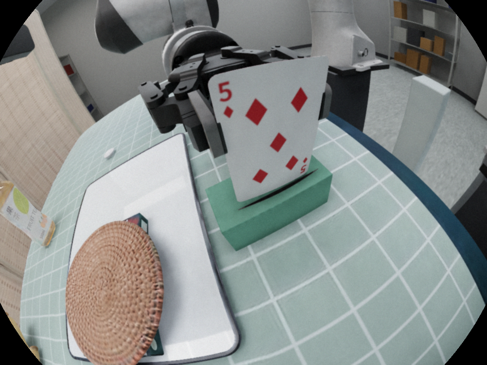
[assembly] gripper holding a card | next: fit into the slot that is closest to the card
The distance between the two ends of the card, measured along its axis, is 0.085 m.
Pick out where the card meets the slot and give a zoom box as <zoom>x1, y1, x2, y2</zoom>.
<zoom>160, 0, 390, 230</zoom>
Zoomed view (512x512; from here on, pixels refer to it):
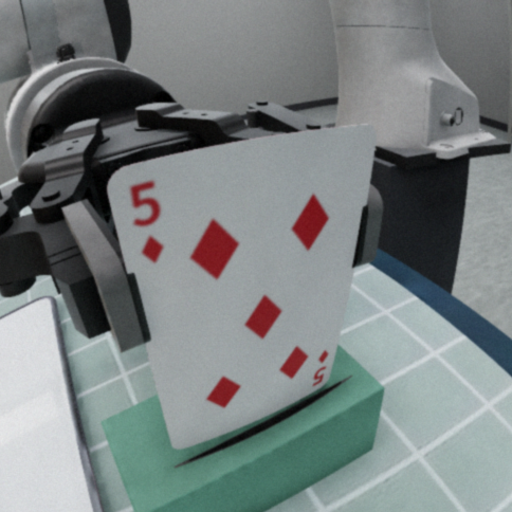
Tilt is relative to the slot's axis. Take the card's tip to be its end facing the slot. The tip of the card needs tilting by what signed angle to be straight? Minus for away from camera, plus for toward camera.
+6°
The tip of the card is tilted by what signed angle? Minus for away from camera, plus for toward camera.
-6°
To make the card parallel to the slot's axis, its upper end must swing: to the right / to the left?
left
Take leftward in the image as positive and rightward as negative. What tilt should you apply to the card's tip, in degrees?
-7°
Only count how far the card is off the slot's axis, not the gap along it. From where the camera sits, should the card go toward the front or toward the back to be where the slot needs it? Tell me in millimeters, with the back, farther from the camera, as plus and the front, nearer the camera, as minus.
-0.9 mm
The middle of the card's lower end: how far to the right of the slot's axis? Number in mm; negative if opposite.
-4.3
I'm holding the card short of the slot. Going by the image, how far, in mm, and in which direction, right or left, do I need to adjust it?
4.3 mm, right
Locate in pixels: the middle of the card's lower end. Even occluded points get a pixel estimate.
(256, 417)
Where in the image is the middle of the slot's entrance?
(271, 422)
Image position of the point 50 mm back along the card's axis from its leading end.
(263, 290)
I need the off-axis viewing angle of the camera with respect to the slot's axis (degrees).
38°
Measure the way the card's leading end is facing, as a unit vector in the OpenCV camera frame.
[0.10, 0.57, 0.81]
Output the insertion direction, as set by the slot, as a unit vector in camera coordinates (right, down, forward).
[0.23, 0.64, 0.74]
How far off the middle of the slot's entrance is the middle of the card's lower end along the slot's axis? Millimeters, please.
2.2 mm
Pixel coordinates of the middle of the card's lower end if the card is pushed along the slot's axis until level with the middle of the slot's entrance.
(257, 422)
